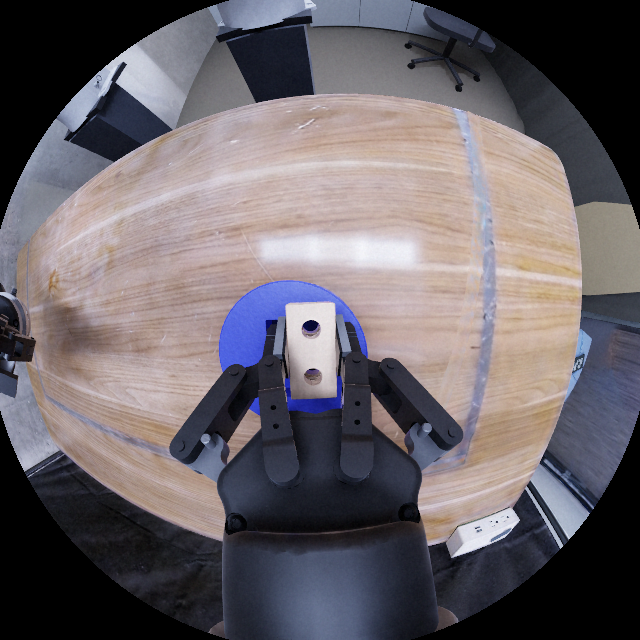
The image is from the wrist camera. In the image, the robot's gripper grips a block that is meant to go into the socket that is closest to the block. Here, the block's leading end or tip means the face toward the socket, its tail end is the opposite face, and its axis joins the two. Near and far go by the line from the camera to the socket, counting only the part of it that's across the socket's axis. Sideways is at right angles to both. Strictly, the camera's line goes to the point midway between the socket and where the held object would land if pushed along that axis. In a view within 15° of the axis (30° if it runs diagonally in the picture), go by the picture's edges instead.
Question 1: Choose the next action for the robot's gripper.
Tilt the block's tail end 6° left and 5° farther from the camera, pivoting on its leading end. Move the block 8.7 mm left and 21.3 mm farther from the camera. Then push it straight in.
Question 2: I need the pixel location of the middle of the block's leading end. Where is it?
(311, 343)
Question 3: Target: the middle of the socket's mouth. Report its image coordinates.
(288, 360)
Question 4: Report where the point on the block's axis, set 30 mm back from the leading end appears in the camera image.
(312, 354)
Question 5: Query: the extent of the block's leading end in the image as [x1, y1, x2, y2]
[289, 301, 331, 382]
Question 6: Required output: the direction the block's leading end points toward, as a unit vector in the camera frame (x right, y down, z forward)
[-0.06, -0.11, 0.99]
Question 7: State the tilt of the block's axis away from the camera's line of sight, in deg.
12°
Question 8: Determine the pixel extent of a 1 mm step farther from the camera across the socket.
1.2
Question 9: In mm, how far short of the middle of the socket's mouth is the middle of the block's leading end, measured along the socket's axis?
3.6 mm
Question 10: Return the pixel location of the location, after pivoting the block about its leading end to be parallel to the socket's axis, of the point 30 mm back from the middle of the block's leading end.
(305, 355)
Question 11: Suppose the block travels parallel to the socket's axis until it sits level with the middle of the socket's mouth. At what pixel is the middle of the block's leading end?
(311, 342)
